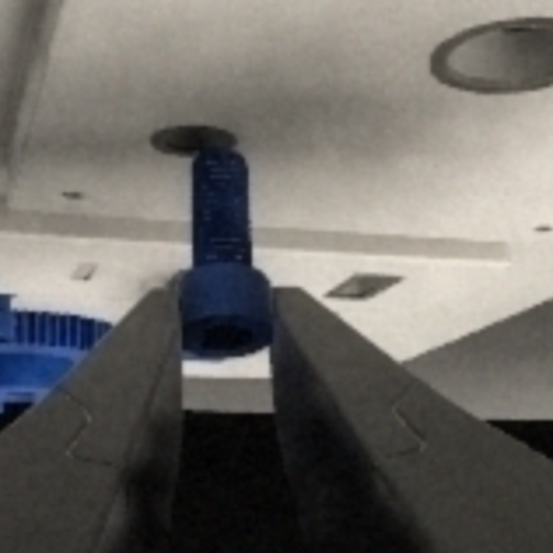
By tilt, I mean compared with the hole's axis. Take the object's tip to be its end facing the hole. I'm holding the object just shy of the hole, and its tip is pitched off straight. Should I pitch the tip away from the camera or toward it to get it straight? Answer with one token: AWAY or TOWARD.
TOWARD
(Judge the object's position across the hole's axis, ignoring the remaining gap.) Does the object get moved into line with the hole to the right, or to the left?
left
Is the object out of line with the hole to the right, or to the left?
right
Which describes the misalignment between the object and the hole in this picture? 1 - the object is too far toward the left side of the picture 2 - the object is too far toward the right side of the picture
2
